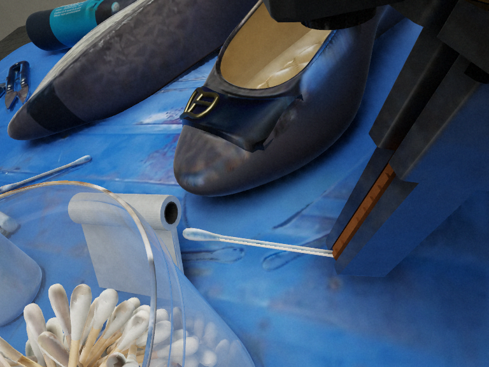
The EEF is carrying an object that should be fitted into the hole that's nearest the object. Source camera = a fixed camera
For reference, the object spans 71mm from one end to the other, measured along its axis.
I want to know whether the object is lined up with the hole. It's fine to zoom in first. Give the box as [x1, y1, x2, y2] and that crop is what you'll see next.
[120, 160, 250, 290]
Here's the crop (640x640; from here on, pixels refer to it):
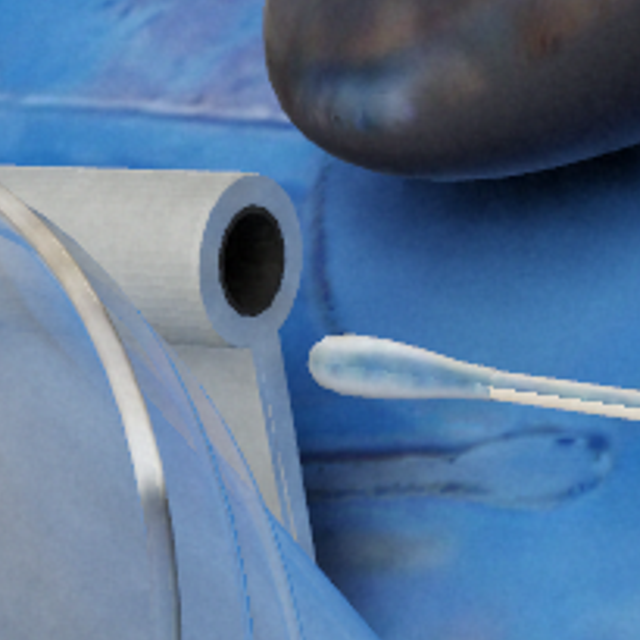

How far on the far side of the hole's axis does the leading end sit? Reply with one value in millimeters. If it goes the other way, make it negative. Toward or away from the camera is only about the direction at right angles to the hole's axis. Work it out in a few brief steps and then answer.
Leading end at (312, 359), hole at (252, 260)
Gap along the axis ≈ 2.6 mm
Pushed straight in, it lands at (284, 357)
Its miss has a component of 40.5 px farther from the camera
Scale that way ≈ 7.75 px/mm
Offset = 40.5 / 7.75 = 5.2 mm
So: 5.2

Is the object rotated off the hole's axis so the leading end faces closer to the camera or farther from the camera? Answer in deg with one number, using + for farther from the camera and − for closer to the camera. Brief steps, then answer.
Leading end at (312, 359)
20 mm back along its center line: (558, 393)
If it were straight, that would be at (547, 378)
The difference has a component of 15.0 px farther from the camera
At about 6.02 px/mm, that's 15.0 / 6.02 = 2.5 mm
Its rear end leans asin(2.5 / 20) = 7° that way, so its leading end points closer to the camera
So: -7

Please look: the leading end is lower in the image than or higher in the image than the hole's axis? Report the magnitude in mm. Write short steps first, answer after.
Leading end at (312, 359), hole at (252, 260)
Gap along the axis ≈ 2.6 mm
Pushed straight in, it lands at (284, 357)
Its miss has a component of 93.9 px down in the image
Scale that way ≈ 13.34 px/mm
Offset = 93.9 / 13.34 = 7.0 mm
So: 7.0 mm lower

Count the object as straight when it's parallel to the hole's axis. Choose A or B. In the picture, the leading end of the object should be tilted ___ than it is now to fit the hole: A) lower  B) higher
A

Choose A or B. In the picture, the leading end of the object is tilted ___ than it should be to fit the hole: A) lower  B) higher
B

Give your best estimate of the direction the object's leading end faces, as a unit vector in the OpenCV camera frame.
[-0.95, -0.08, 0.30]
